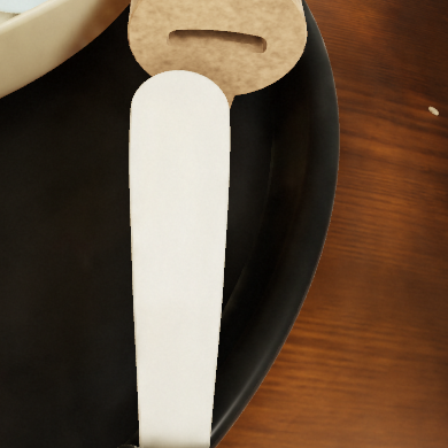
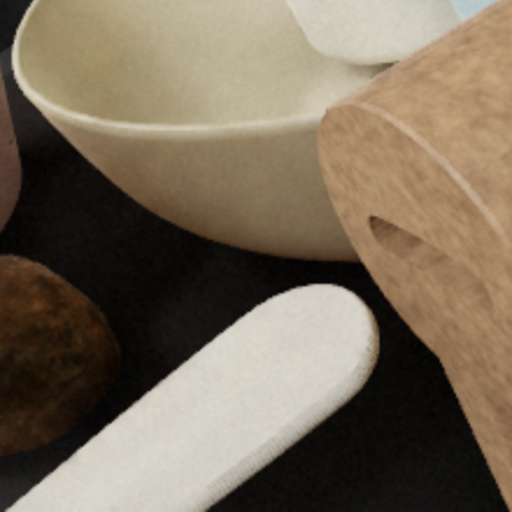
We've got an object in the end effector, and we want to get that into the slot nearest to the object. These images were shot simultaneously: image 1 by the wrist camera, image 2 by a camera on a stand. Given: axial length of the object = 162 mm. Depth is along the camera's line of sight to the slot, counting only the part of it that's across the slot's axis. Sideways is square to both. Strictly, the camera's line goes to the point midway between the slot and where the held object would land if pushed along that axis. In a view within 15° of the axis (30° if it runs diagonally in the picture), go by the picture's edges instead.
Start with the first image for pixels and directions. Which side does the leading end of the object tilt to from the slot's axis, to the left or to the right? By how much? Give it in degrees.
0 degrees
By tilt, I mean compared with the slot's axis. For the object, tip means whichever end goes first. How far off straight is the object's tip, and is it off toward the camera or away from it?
6°, toward the camera
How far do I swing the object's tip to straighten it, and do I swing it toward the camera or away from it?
6°, away from the camera
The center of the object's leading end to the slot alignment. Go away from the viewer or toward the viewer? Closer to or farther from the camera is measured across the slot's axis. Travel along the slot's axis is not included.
toward
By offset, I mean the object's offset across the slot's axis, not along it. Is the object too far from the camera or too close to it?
Too far from the camera, by 4.9 mm.
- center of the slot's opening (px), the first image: [217, 39]
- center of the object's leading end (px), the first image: [180, 72]
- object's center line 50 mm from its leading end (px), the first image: [177, 272]
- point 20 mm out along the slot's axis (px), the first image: [219, 100]
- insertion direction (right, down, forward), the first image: [0.03, -0.96, 0.29]
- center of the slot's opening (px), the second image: [425, 257]
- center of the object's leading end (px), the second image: [358, 298]
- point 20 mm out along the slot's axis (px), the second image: [288, 351]
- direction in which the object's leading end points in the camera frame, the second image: [0.78, -0.58, 0.24]
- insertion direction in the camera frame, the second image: [0.83, -0.50, 0.27]
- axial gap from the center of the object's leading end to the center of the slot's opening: 6.5 mm
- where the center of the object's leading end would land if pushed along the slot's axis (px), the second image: [399, 269]
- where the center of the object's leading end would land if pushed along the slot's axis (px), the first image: [181, 54]
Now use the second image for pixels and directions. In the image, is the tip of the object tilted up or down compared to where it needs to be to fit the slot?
up
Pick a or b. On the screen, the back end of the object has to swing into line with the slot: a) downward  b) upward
b
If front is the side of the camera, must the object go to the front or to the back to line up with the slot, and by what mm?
To the front, 9.9 mm.
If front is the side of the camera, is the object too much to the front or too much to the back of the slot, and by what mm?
Too much to the back, 9.9 mm.
